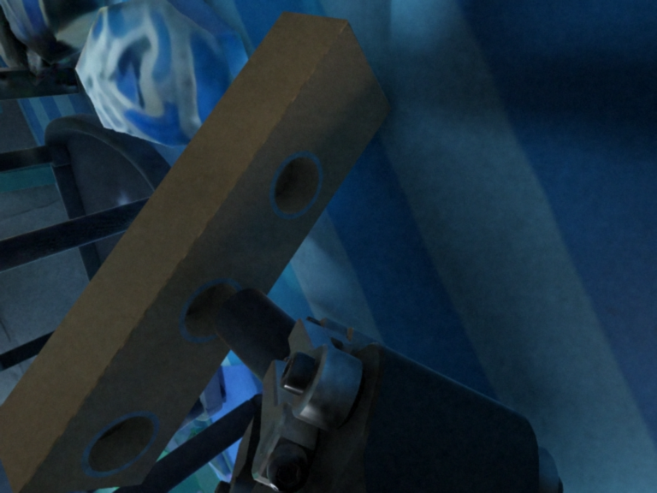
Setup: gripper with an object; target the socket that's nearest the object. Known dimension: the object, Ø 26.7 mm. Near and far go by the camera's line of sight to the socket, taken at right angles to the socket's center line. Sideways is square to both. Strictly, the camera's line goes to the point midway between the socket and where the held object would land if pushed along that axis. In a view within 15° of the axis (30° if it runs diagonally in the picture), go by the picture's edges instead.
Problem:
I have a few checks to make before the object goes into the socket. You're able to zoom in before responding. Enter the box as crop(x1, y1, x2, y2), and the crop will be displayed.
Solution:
crop(170, 210, 320, 360)
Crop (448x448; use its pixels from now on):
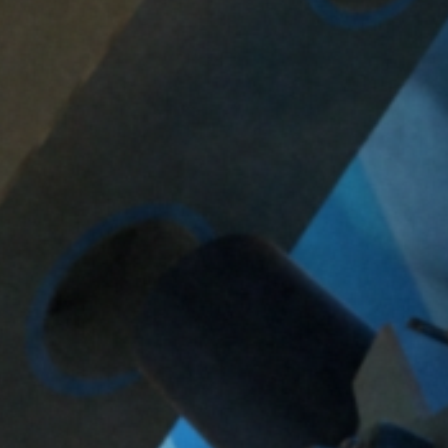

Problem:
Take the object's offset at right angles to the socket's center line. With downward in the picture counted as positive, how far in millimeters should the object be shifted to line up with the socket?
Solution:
+7.0 mm

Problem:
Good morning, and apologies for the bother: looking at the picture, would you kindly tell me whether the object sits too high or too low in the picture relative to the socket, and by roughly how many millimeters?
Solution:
Too high, by 7.0 mm

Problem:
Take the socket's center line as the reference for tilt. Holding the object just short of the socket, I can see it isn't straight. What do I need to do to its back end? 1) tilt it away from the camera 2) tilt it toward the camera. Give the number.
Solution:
1

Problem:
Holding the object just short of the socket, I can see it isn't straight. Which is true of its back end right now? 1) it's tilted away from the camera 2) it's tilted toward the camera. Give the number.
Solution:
2

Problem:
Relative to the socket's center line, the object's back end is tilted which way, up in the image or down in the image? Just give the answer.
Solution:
down
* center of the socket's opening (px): [128, 300]
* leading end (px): [214, 313]
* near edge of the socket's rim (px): [76, 258]
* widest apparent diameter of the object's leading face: 184 px
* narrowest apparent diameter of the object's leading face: 120 px
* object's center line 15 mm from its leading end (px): [271, 366]
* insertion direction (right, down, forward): [-0.71, -0.41, 0.57]
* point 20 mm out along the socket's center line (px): [201, 366]
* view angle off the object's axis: 47.8°
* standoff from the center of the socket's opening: 18.4 mm
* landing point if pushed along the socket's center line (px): [144, 254]
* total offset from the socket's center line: 8.3 mm
